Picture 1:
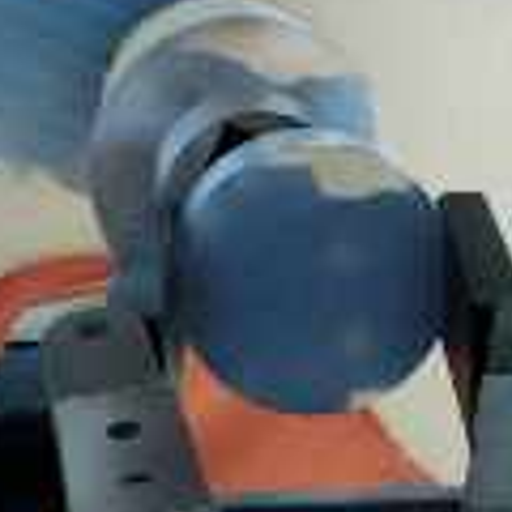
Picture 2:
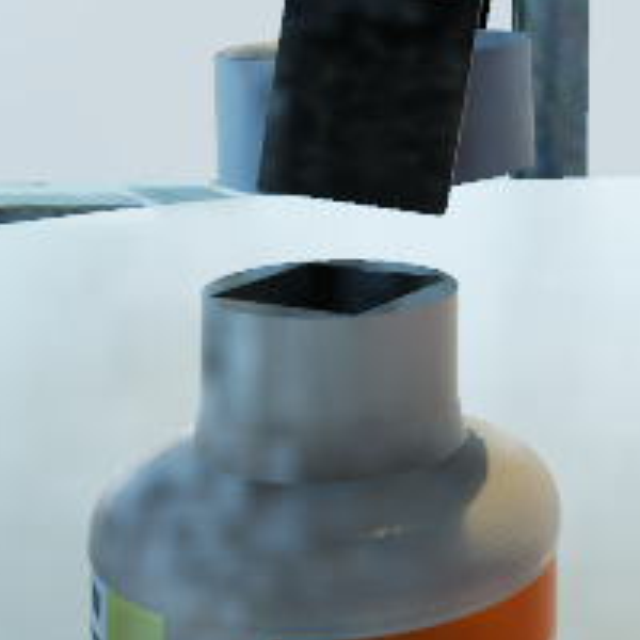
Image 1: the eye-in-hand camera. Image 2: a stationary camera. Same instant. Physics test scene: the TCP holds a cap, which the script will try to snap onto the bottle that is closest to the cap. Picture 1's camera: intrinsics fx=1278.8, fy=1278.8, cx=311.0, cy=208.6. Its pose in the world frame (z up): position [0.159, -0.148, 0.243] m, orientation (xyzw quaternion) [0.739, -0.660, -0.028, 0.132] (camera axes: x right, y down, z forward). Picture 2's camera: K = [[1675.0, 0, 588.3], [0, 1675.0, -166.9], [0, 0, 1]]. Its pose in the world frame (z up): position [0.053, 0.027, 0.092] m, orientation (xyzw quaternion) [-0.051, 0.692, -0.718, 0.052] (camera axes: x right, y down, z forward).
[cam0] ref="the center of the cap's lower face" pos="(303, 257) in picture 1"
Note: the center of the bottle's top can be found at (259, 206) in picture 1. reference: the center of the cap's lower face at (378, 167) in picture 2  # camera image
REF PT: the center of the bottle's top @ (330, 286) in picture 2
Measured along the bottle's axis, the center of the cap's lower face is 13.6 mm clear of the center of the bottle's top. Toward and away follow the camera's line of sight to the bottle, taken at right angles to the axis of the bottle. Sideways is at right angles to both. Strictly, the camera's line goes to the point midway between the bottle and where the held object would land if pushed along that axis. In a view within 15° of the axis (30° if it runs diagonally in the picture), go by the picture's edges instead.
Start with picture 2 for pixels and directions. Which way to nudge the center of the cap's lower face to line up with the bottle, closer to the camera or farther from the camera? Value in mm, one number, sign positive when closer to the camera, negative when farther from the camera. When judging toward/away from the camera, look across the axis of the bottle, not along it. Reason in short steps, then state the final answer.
Picture 2: leading end at (378, 167), bottle at (330, 286)
Picture 1: leading end at (303, 257), bottle at (259, 206)
Let g be the gap along the axis, d the offset away from picture 2's camera, and s the offset to the right in picture 2
s ≈ 5.7 mm
In picture 2 it looks 14.2 mm out along the axis: 0.97 g + 0.22 d = 14.2
In picture 1 it looks 3.3 mm across the axis (right is positive): 0.98 d - 0.21 s = 3.3
Solving: g = 13.6 mm, d = 4.6 mm
Answer: 4.6

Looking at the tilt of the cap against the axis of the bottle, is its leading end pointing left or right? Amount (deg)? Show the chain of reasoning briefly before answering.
Leading end at (378, 167)
10 mm back along its center line: (374, 87)
If it were straight, that would be at (378, 87)
The difference has a component of 4.0 px left
At about 8.04 px/mm, that's 4.0 / 8.04 = 0.5 mm
Its tail end leans asin(0.5 / 10) = 3° that way, so its leading end points right
Answer: right, 3 degrees

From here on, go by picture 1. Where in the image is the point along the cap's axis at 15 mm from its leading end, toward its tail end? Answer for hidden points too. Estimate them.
(317, 281)

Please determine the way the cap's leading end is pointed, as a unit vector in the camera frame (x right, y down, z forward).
[-0.13, -0.18, 0.97]

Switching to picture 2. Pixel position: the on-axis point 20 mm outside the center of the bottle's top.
(332, 121)

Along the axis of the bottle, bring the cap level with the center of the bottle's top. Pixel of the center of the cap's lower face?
(377, 276)

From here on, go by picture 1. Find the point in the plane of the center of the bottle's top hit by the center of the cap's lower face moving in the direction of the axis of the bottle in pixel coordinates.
(293, 235)
